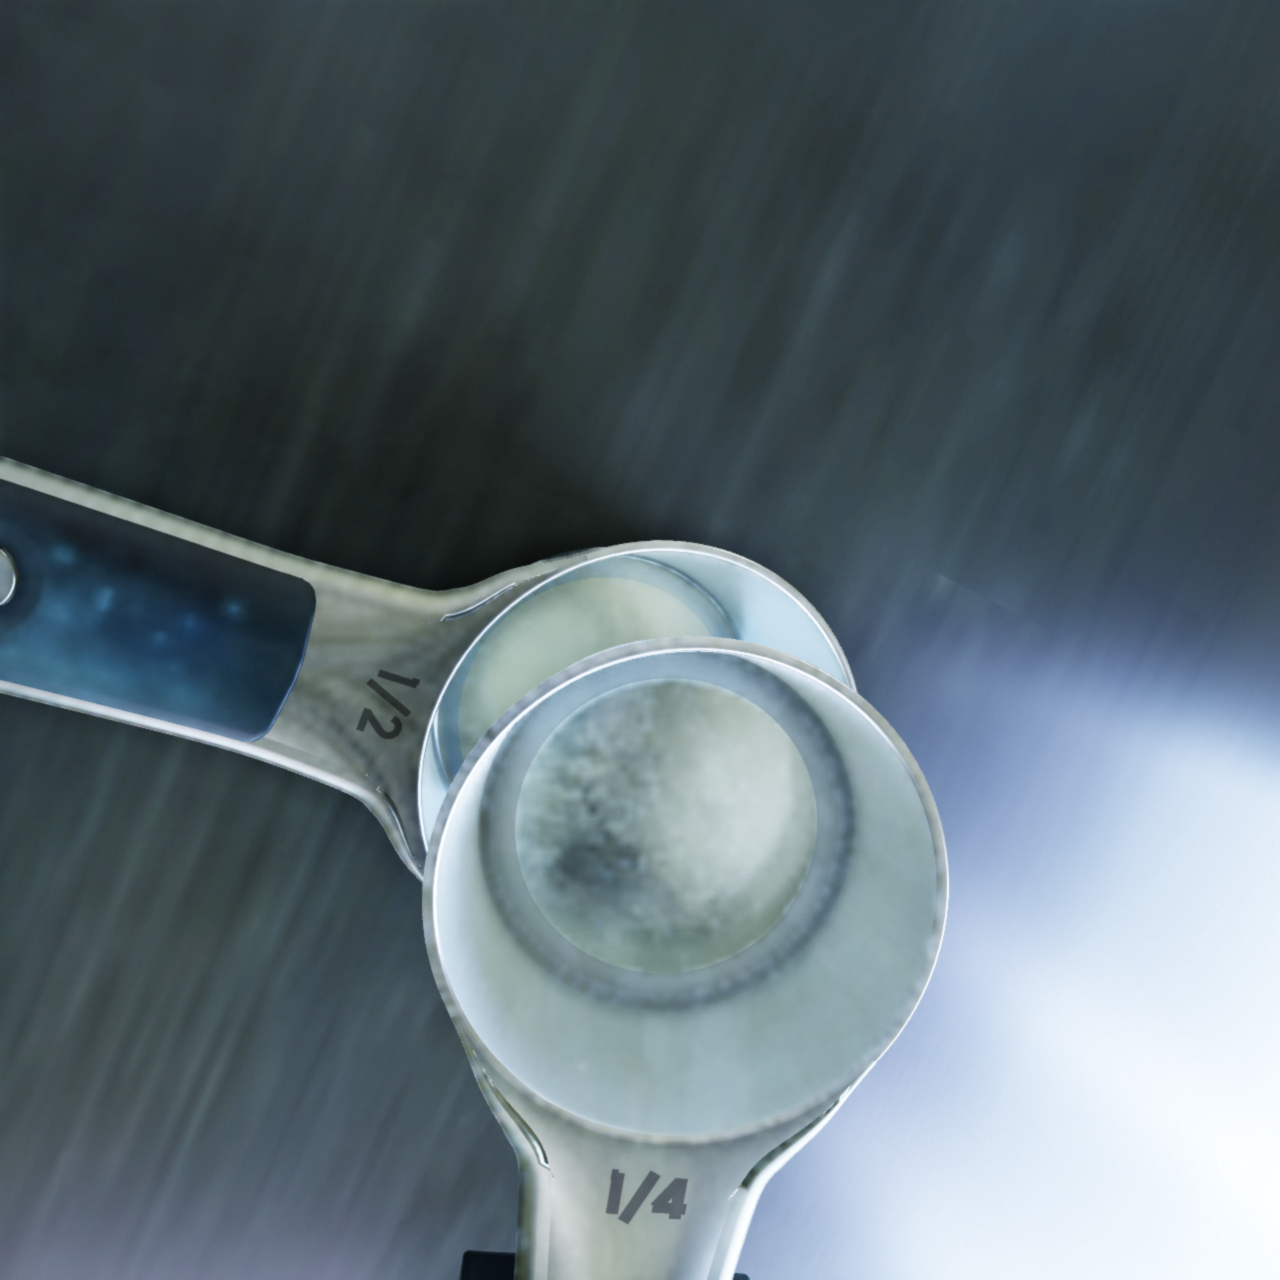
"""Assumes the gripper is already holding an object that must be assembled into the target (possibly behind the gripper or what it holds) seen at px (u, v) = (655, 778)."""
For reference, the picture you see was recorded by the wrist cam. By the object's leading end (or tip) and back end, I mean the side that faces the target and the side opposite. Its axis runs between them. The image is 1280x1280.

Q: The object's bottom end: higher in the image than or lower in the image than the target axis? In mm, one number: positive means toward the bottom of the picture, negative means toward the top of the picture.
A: 2.7
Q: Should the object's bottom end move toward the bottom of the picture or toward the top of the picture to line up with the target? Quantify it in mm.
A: Up, 2.7 mm
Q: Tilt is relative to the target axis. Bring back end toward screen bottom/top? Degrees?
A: Toward screen bottom, 6°
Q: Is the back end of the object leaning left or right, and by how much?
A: Left, 13°
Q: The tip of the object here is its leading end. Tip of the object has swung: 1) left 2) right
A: 2
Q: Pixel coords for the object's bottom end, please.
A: [667, 826]
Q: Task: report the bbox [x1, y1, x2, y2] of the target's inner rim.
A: [423, 552, 855, 984]
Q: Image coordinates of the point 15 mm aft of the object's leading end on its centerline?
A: [680, 865]
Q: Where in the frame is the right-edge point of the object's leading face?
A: [852, 816]
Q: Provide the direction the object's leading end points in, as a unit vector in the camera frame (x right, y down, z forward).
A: [-0.07, -0.10, 0.99]
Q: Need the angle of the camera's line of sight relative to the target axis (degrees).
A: 28 degrees
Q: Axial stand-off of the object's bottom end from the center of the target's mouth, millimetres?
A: 11.4 mm
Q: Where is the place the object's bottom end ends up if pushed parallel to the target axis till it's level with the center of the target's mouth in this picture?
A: [643, 796]
